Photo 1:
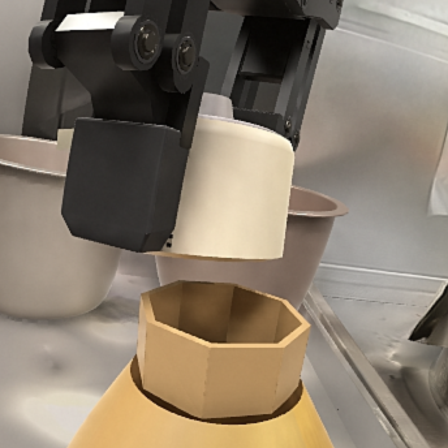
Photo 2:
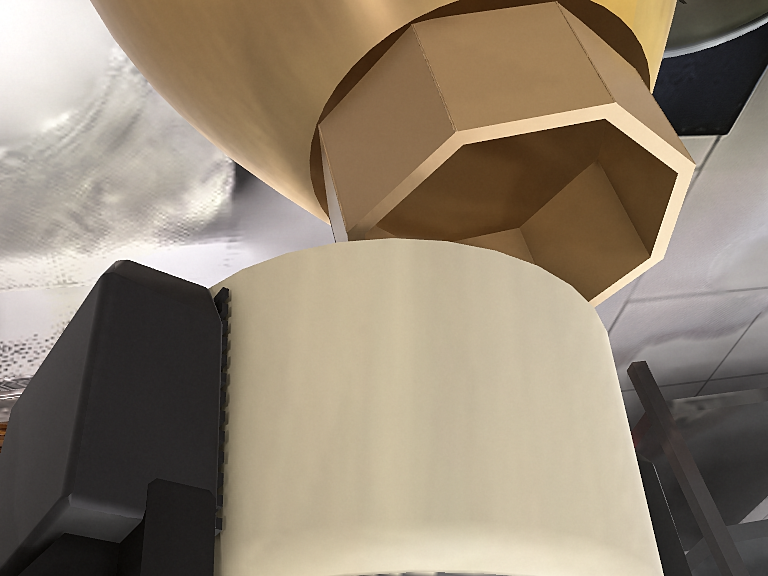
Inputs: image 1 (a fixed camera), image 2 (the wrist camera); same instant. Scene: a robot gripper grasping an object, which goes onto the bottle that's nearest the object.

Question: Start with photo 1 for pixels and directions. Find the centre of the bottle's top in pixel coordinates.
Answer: (224, 309)
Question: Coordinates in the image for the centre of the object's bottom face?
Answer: (189, 251)
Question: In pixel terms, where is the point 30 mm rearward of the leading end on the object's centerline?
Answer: (210, 102)
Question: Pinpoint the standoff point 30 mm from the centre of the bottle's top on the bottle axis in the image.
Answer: (252, 141)
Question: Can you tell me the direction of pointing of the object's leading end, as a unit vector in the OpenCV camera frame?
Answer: [-0.13, 0.99, 0.08]
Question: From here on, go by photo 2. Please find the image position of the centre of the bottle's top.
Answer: (518, 247)
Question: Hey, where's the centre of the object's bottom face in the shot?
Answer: (384, 371)
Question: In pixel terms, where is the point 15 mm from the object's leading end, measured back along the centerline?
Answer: (392, 544)
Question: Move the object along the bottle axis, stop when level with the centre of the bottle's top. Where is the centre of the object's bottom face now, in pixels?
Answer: (368, 311)
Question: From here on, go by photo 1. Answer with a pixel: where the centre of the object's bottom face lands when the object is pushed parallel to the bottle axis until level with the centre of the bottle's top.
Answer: (185, 282)
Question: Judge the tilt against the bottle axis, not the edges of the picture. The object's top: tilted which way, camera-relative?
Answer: Away from the camera.
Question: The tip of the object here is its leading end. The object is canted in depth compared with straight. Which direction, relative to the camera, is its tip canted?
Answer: Toward the camera
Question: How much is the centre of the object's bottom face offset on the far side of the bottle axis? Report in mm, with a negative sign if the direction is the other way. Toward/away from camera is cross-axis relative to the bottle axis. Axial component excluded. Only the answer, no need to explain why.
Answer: 11.8
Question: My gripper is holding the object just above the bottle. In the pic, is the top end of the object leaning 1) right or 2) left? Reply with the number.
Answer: 2
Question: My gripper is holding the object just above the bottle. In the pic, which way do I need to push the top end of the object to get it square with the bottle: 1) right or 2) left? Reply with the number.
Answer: 1
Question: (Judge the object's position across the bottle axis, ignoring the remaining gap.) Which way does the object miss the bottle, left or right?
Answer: left
